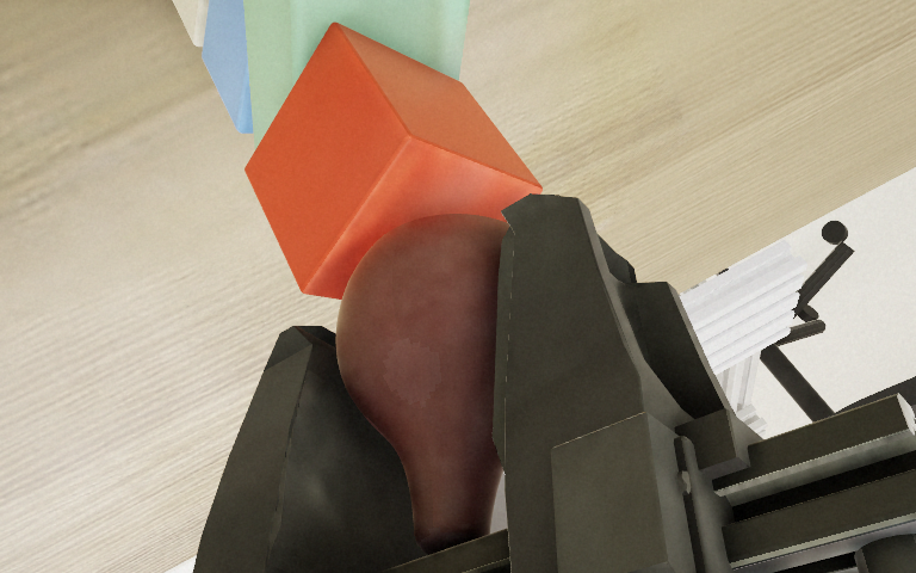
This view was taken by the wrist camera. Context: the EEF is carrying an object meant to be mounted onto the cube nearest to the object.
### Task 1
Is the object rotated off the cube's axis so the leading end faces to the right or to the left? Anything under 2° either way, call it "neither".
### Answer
Right
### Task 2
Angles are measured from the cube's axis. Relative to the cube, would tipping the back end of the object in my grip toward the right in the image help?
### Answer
Yes
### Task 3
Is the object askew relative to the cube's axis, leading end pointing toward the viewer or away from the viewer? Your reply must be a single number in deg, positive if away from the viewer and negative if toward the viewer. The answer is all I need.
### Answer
11
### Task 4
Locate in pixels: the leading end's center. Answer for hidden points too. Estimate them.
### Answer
(458, 283)
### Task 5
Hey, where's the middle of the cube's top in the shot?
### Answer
(428, 238)
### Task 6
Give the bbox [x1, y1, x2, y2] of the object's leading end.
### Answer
[355, 210, 561, 343]
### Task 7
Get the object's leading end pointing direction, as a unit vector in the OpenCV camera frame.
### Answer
[0.02, -0.77, 0.64]
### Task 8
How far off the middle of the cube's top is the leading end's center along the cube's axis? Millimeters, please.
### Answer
9 mm
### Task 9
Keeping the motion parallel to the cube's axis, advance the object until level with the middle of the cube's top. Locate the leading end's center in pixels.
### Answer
(431, 238)
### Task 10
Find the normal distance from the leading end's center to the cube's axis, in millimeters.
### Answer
0
